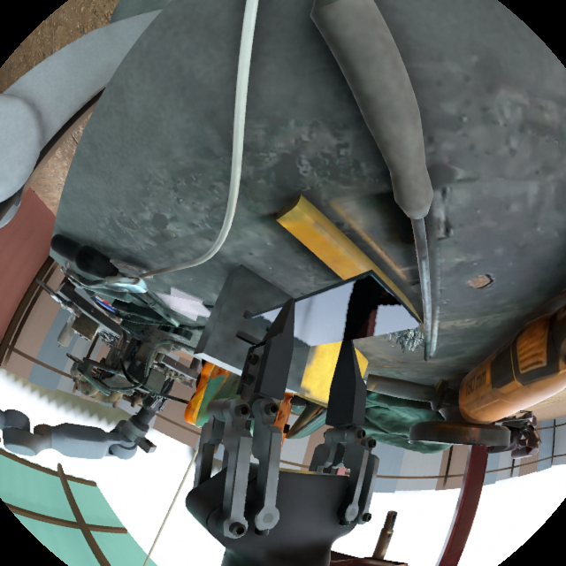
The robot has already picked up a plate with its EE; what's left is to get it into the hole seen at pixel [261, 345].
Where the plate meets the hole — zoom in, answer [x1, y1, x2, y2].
[180, 180, 480, 480]
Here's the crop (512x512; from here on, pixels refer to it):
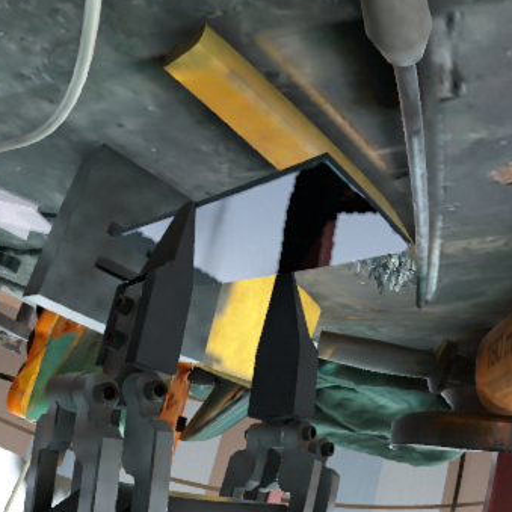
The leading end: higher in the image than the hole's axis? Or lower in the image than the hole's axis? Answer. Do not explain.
higher
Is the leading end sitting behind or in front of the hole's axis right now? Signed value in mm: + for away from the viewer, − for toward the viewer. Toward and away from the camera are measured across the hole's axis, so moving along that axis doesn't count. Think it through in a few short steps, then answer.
Leading end at (157,261), hole at (138,281)
Gap along the axis ≈ 40.0 mm
Pushed straight in, it lands at (116,270)
Its miss has a component of 19.4 px toward the viewer
Scale that way ≈ 1.57 px/mm
Offset = 19.4 / 1.57 = 12.4 mm
Answer: -12.4
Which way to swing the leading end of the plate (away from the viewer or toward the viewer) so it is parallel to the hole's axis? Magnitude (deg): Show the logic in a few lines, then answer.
If it were straight, the plate would be seen about 35° from end-on
It's seen about 35° from end-on
Its tail end leans 35 - 35 = 0°
Answer: 0 degrees
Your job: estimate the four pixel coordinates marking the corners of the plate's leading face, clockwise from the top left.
(114,232), (198,280), (196,286), (111,237)
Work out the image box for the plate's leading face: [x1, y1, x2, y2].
[111, 232, 198, 286]
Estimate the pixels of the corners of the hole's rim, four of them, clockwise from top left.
(98,253), (179,294), (175,305), (93,266)
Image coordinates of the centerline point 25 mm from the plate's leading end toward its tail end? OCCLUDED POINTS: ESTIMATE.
(191,253)
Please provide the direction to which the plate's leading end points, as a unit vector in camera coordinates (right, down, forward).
[-0.59, 0.28, 0.75]
